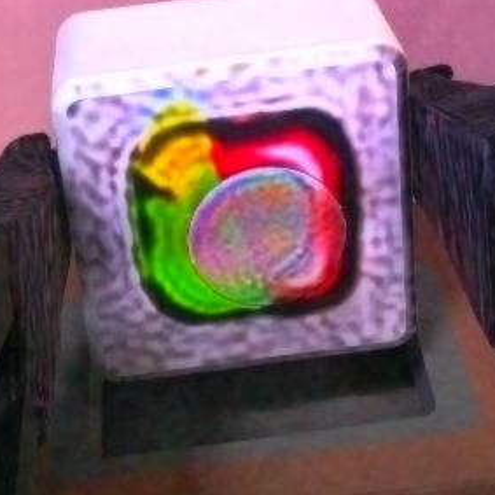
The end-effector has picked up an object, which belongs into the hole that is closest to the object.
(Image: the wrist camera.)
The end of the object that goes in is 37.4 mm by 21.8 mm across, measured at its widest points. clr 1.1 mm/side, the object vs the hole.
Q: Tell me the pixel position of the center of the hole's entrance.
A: (254, 362)

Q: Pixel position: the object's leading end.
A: (250, 321)

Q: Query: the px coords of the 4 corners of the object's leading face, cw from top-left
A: (100, 294), (381, 259), (417, 351), (100, 391)

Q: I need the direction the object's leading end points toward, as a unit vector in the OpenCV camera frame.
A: [0.09, 0.93, 0.36]

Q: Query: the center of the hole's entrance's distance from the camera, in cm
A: 16.6 cm

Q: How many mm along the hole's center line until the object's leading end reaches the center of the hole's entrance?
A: 3.4 mm

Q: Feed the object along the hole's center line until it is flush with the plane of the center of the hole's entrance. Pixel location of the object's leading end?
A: (252, 341)

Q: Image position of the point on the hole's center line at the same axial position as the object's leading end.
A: (252, 341)

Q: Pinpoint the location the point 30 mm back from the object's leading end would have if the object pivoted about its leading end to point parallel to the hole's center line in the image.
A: (226, 114)

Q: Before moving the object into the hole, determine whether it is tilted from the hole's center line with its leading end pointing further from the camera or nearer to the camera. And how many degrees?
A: Nearer, 10°

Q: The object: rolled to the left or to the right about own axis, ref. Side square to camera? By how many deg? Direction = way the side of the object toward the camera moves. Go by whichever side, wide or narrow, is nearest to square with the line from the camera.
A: Right, 3°

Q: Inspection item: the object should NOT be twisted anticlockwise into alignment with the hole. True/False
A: True

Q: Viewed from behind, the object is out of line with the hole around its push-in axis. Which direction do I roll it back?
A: Clockwise

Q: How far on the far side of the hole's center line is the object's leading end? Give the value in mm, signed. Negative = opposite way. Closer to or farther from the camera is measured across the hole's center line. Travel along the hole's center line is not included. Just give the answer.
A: +3.5

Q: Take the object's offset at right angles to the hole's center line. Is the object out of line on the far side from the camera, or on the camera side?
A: On the far side from the camera, 3.5 mm.
